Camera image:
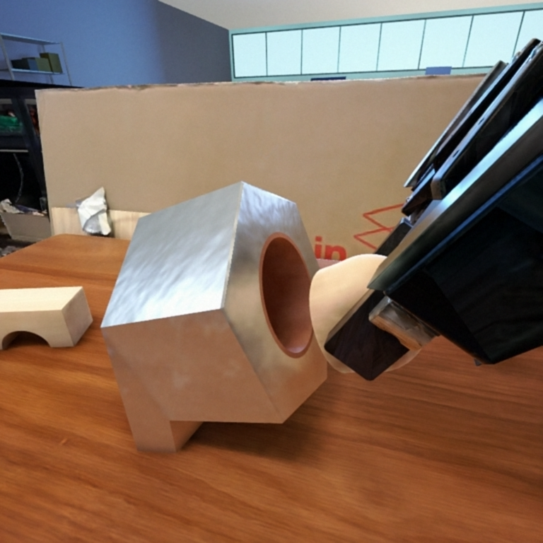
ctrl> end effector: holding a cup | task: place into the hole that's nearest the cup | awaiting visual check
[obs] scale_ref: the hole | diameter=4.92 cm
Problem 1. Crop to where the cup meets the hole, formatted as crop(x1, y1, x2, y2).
crop(160, 150, 440, 430)
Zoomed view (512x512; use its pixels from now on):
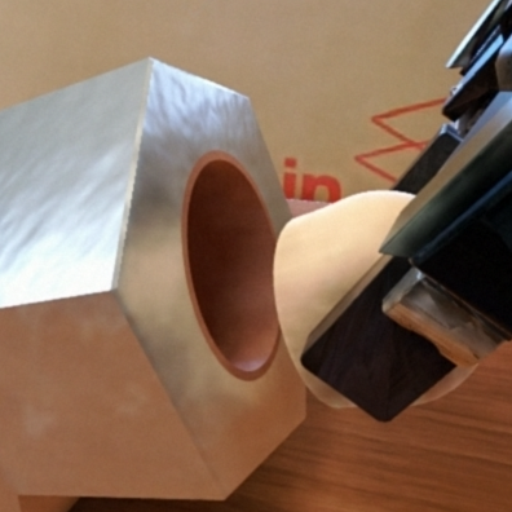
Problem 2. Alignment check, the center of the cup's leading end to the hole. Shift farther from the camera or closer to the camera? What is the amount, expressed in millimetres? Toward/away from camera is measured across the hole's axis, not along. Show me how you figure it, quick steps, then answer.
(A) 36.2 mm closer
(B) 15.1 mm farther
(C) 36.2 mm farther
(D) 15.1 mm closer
Leading end at (322, 309), hole at (240, 262)
Gap along the axis ≈ 13.1 mm
Pushed straight in, it lands at (272, 315)
Its miss has a component of 24.1 px farther from the camera
Scale that way ≈ 1.6 px/mm
Offset = 24.1 / 1.6 = 15.1 mm
So: D
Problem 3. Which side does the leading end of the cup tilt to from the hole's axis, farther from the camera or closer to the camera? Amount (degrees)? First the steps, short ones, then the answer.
If it were straight, the cup would be seen about 73° from end-on
It's seen about 65° from end-on
Its tail end leans 73 - 65 = 8° closer to the camera, so its leading end points farther from the camera
So: 8° farther
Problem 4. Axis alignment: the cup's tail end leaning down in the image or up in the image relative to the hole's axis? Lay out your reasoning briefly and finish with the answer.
Leading end at (322, 309)
10 mm back along its center line: (361, 301)
If it were straight, that would be at (363, 304)
The difference has a component of 3.5 px up in the image
At about 4.32 px/mm, that's 3.5 / 4.32 = 0.8 mm
Its tail end leans asin(0.8 / 10) = 5° that way, so its leading end points down in the image
So: up
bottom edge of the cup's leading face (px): (345, 406)
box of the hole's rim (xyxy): [187, 159, 280, 371]
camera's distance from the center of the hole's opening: 14.4 cm
